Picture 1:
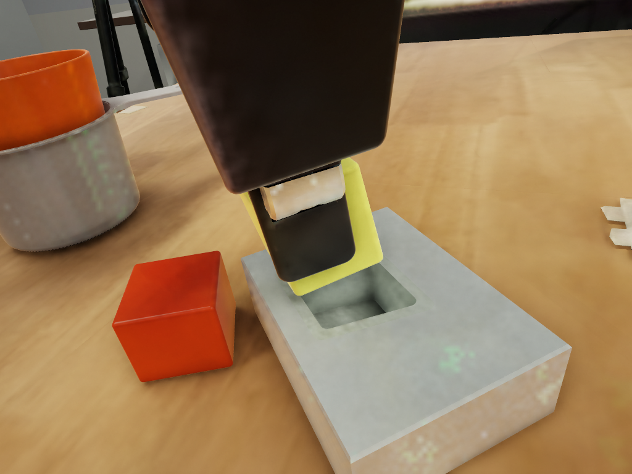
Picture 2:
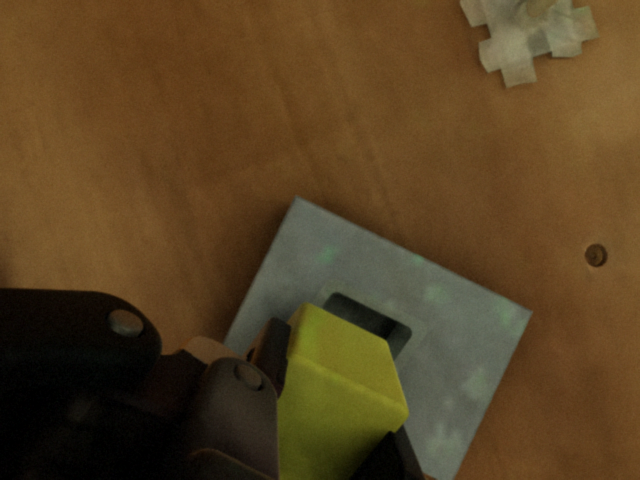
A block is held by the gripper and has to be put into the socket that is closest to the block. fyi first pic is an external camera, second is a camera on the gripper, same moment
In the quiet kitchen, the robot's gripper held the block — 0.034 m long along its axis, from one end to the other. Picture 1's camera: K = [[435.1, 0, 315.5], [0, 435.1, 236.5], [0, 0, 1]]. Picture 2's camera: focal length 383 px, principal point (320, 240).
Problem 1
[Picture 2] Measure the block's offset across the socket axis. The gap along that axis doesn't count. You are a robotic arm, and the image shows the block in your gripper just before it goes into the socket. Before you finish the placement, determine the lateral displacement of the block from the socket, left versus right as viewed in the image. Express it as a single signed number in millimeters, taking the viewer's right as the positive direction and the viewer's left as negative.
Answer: -10 mm
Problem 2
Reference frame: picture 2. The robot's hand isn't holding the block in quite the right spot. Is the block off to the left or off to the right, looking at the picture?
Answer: It's off to the left.
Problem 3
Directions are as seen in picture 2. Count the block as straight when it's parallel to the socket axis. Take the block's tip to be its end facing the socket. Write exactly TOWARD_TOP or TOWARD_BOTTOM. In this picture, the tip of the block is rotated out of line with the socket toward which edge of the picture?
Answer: TOWARD_TOP
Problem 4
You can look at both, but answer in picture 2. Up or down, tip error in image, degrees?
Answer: Up 11°
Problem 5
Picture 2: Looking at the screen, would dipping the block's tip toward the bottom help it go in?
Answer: Yes
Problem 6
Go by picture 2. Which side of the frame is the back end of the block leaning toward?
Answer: Left
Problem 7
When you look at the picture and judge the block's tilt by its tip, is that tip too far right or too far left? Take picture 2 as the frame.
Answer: The tip is too far right.
